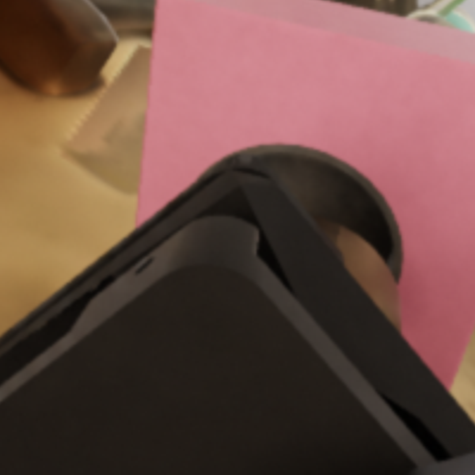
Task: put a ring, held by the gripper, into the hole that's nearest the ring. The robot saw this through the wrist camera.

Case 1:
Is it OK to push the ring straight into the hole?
Not yet. Shift the ring 6.6 mm to the left and 8.8 mm toward the viewer. Then push it straight in.
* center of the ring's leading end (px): (293, 307)
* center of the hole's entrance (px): (286, 251)
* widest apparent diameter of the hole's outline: 213 px
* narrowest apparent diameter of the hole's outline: 182 px
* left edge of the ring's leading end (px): (193, 273)
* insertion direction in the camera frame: [0.19, -0.41, 0.89]
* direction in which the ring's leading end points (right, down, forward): [0.17, -0.40, 0.90]
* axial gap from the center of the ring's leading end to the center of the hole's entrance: 10.8 mm
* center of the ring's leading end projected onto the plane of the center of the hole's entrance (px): (300, 285)
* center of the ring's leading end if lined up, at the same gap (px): (278, 272)
